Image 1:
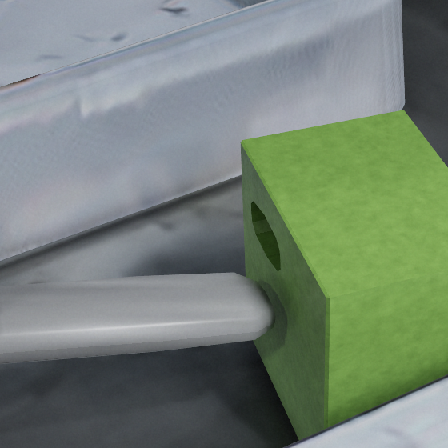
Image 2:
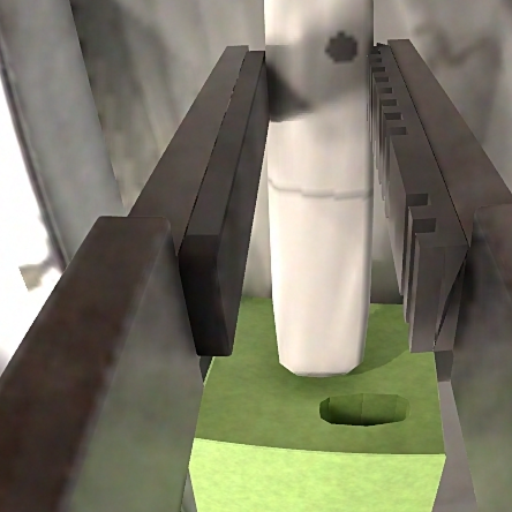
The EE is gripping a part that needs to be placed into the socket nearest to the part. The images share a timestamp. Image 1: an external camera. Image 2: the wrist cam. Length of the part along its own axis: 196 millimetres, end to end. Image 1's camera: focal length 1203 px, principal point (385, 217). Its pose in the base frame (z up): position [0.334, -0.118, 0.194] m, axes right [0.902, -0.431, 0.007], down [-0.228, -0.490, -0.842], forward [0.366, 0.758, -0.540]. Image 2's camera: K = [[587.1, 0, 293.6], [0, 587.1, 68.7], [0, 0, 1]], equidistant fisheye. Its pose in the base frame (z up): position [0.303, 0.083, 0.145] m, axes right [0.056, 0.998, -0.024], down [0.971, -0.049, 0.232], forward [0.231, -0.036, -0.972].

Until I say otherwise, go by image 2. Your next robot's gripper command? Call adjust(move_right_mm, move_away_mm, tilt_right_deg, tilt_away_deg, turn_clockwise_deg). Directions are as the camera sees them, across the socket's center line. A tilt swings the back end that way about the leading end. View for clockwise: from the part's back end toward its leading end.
adjust(10.8, -10.0, 0, 12, 0)
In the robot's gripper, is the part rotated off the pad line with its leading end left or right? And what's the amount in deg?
Left, 1.8 degrees
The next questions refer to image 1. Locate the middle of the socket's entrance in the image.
(265, 235)
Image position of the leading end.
(268, 303)
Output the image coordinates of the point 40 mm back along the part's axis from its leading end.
(83, 317)
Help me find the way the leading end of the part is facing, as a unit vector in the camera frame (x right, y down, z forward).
[0.90, -0.04, 0.44]
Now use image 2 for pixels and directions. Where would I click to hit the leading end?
(321, 370)
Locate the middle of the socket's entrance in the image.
(365, 409)
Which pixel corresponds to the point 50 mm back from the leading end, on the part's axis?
(322, 212)
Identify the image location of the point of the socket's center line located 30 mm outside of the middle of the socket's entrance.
(374, 308)
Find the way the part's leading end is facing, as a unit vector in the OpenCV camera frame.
[0.02, 0.91, 0.42]
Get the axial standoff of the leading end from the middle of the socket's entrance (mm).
3.0 mm
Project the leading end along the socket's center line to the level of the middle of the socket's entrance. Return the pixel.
(320, 378)
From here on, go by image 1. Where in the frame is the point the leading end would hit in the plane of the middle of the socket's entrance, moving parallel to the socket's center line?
(281, 300)
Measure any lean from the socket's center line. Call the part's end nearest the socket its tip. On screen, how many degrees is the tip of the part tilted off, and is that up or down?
8.8°, down
